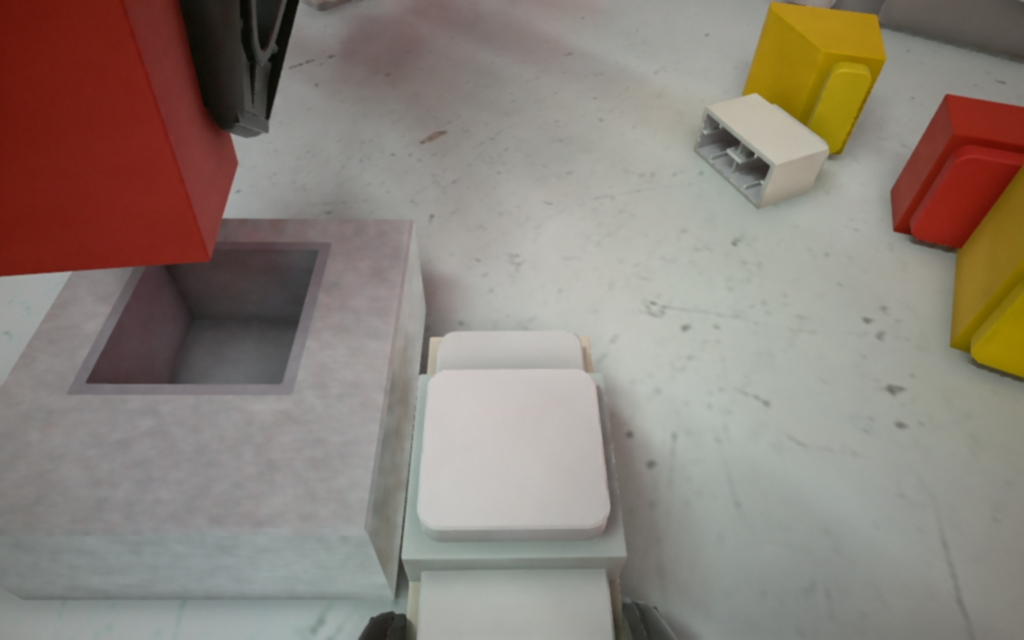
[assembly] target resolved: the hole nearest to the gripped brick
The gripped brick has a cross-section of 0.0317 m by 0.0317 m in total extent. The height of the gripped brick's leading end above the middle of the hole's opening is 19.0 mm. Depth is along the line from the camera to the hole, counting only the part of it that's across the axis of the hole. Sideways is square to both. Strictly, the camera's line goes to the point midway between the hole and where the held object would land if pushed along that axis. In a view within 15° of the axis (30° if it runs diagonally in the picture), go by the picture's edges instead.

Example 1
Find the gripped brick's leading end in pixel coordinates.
(125, 213)
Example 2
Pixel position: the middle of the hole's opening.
(212, 310)
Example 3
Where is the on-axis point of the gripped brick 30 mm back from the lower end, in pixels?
(44, 21)
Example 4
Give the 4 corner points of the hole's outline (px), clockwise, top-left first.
(154, 248), (319, 249), (281, 384), (84, 383)
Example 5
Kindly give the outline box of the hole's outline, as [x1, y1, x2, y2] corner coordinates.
[84, 248, 319, 384]
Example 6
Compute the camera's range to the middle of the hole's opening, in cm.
13.0 cm
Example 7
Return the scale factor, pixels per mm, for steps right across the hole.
5.9
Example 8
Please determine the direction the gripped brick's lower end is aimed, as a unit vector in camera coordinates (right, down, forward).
[-0.04, 0.75, 0.66]
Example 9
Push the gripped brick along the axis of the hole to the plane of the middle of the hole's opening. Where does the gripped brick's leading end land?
(170, 291)
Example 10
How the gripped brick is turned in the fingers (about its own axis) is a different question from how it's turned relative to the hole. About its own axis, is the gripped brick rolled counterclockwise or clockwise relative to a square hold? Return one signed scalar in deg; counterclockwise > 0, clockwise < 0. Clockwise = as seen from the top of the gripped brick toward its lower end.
+10
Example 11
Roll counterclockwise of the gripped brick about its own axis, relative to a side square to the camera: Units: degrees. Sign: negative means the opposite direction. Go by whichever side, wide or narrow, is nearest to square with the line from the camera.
-24
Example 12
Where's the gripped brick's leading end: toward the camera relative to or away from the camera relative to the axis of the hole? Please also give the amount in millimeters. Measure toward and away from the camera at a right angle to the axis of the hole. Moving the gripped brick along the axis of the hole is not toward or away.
away, 9 mm
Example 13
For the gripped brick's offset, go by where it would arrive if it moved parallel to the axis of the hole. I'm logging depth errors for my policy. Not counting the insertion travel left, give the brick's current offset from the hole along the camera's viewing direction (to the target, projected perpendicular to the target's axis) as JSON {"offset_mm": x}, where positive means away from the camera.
{"offset_mm": 9}
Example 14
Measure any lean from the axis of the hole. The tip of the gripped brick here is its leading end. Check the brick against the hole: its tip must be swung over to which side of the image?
Right
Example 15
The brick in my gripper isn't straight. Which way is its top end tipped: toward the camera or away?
Away from the camera.
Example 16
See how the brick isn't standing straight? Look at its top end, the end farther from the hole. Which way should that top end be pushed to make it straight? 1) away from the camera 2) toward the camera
2
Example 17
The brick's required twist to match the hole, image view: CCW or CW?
CW
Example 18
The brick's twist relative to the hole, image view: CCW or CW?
CCW
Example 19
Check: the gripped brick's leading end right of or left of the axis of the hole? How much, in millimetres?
left, 5 mm
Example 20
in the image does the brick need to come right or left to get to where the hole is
right
